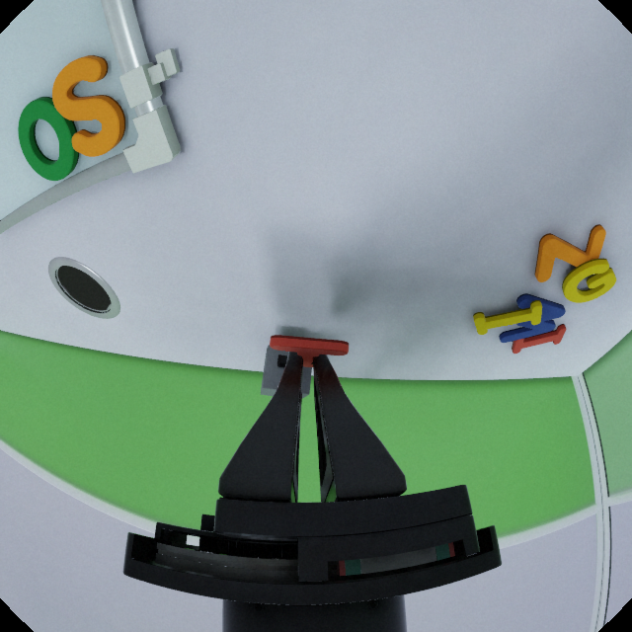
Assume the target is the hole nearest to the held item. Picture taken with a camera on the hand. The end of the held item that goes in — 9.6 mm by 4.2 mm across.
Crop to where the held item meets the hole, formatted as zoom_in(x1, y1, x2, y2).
zoom_in(240, 310, 340, 410)
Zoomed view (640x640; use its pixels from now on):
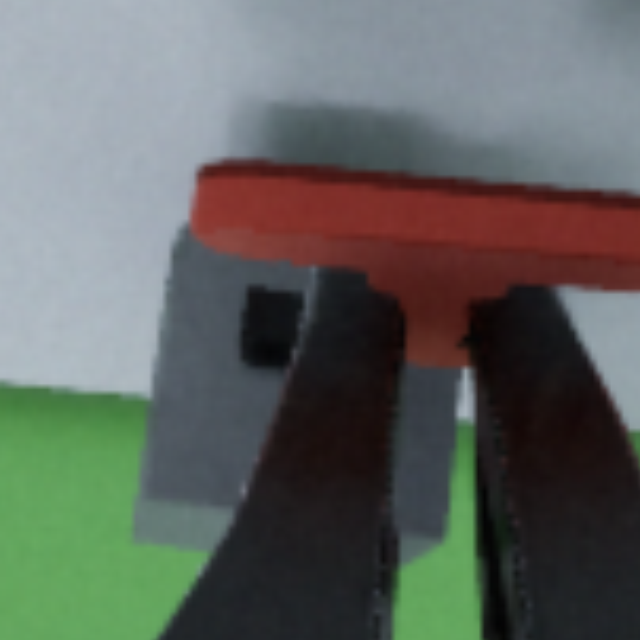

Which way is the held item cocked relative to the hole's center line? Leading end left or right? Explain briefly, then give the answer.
Leading end at (433, 343)
30 mm back along its center line: (436, 262)
If it were straight, that would be at (519, 246)
The difference has a component of 80.6 px left
At about 14.64 px/mm, that's 80.6 / 14.64 = 5.5 mm
Its rear end leans asin(5.5 / 30) = 11° that way, so its leading end points right
=> right

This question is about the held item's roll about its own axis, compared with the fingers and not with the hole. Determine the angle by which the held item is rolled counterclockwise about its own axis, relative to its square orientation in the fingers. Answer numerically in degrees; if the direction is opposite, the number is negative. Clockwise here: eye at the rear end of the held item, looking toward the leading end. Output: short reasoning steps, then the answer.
Across its leading end, its midline runs from (392, 339) to (475, 346)
Square in the fingers, that would run from (392, 343) to (475, 342)
So it's rolled about 5° clockwise
=> -5

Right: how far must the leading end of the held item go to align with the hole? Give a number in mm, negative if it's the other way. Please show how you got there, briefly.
Leading end at (433, 343), hole at (311, 334)
Gap along the axis ≈ 19.0 mm
Pushed straight in, it lands at (394, 387)
Its miss has a component of 84.4 px right
Scale that way ≈ 10.8 px/mm
Offset = 84.4 / 10.8 = 7.8 mm
=> -7.8

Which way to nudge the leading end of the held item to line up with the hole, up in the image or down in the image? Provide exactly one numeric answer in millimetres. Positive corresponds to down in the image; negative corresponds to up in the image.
-4.5

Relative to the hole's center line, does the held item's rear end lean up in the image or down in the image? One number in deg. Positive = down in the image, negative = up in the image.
2

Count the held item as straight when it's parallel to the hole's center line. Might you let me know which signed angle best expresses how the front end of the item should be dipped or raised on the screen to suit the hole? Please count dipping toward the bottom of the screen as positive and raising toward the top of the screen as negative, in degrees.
+2°
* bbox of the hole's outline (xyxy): [236, 285, 384, 384]
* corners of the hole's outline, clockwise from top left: (246, 285), (384, 305), (375, 384), (236, 364)
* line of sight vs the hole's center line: 15°
